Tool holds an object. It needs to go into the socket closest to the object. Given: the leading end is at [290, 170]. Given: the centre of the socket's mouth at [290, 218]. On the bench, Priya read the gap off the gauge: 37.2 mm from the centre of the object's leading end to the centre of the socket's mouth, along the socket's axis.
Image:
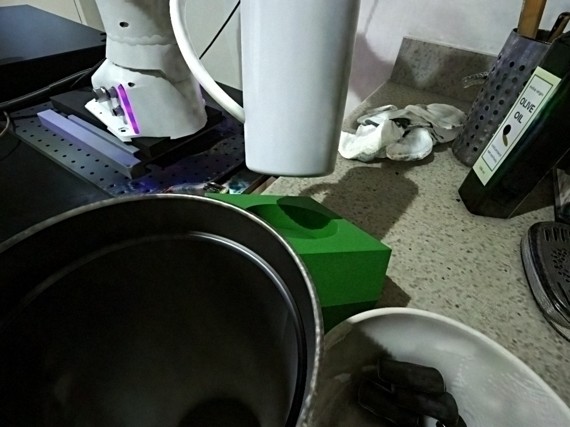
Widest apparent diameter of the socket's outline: 98 px
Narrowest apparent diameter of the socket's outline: 32 px
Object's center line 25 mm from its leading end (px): [292, 139]
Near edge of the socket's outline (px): [288, 237]
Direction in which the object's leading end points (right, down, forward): [-0.06, 0.96, 0.29]
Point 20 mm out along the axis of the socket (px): [293, 195]
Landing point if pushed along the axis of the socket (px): [283, 213]
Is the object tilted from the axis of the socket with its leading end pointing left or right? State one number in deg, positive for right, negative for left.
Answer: 4
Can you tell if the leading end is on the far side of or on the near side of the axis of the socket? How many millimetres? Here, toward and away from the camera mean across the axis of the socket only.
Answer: Can't tell exactly from this view: somewhere between 10.0 mm to the far side and 21.0 mm to the far side. I'd look again from closer, or from another side.
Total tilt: 4°
